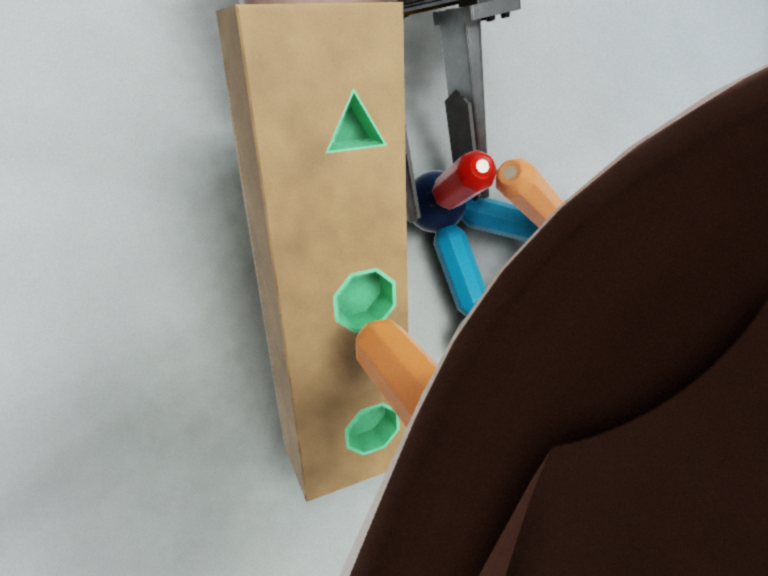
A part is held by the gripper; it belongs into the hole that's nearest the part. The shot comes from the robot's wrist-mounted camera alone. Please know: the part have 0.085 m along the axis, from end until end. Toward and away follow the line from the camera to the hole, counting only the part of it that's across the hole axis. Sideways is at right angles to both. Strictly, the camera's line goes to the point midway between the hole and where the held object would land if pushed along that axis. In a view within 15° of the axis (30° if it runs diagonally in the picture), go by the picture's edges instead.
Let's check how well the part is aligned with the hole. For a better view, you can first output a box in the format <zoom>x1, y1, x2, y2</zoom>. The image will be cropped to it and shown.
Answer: <zoom>290, 260, 480, 450</zoom>
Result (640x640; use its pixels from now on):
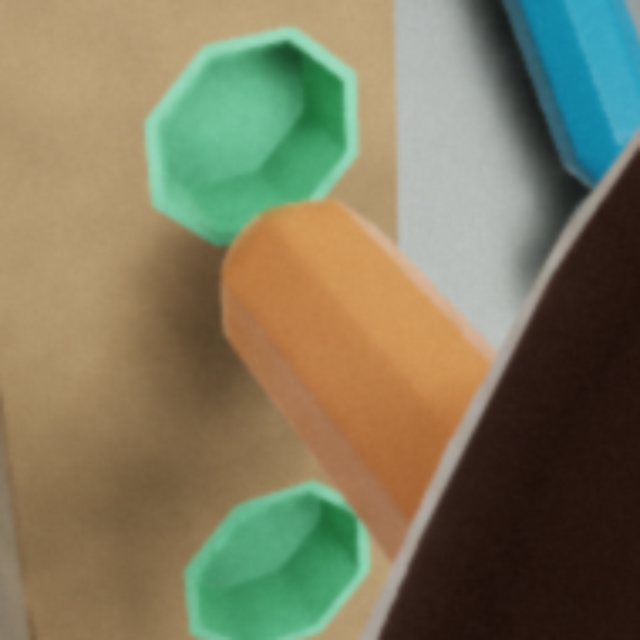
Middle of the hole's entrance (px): [255, 138]
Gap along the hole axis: 15 mm
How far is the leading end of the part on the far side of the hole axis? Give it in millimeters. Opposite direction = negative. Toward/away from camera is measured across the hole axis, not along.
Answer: 2
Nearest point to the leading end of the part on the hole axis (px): [313, 201]
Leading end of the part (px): [278, 252]
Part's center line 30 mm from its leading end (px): [416, 416]
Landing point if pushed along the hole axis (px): [222, 186]
